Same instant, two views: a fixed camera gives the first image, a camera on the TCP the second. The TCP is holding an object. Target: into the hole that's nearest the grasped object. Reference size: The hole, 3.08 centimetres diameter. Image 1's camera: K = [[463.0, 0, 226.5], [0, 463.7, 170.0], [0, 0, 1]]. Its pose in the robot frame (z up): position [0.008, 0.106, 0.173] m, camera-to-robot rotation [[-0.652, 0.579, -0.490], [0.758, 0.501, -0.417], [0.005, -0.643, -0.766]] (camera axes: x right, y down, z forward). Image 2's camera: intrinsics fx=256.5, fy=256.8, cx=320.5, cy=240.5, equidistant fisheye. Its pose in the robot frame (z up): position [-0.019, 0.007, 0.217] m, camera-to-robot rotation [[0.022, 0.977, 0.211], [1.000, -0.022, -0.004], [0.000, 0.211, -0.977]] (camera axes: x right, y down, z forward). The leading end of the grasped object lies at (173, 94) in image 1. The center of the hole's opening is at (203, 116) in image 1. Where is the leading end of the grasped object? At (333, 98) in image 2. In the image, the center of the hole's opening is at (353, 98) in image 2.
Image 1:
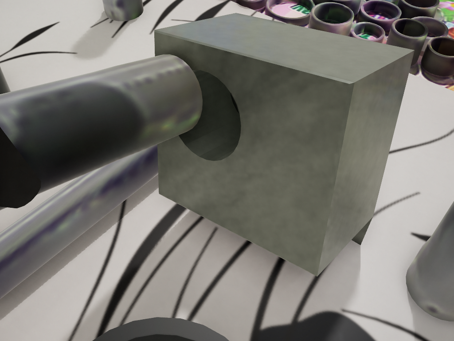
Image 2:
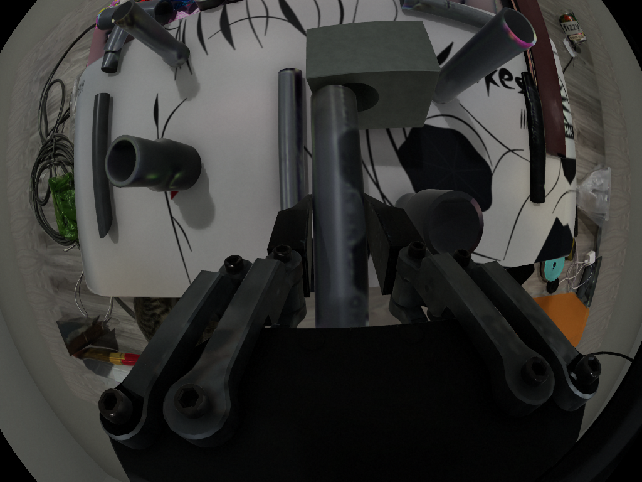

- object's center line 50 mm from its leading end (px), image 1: (37, 139)
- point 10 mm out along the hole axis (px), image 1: (182, 125)
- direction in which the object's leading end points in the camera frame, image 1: [0.61, -0.35, 0.71]
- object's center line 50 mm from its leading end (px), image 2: (337, 177)
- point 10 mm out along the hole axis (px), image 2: (354, 112)
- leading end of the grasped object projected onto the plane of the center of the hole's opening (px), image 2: (333, 95)
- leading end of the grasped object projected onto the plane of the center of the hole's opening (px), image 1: (178, 92)
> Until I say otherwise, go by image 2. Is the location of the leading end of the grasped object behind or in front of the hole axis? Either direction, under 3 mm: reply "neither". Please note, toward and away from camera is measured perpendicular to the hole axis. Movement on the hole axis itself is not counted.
in front
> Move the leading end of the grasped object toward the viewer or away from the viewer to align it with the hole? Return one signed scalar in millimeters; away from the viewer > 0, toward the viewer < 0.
5
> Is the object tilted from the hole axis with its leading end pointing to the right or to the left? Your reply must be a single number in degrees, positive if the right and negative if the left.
0
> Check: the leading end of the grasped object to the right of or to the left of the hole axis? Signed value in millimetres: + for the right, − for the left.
-12
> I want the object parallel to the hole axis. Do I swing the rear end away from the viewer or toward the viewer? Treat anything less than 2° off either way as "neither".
neither
